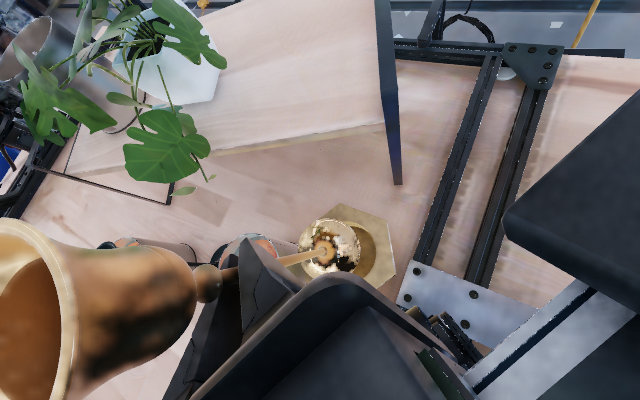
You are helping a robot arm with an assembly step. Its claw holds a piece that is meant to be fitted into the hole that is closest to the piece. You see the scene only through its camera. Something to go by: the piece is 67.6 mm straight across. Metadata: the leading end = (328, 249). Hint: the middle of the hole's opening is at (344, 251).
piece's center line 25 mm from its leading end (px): (323, 251)
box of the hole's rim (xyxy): [315, 221, 375, 283]
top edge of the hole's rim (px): (343, 221)
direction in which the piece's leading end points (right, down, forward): [0.22, 0.15, 0.96]

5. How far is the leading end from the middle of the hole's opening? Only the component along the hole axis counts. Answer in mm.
Can't tell exactly from nearly end-on: roughly 10 to 39 mm. A look from the side would settle it.
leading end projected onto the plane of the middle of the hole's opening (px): (332, 250)

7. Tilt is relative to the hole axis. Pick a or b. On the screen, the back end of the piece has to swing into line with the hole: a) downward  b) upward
b

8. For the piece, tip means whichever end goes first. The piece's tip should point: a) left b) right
b
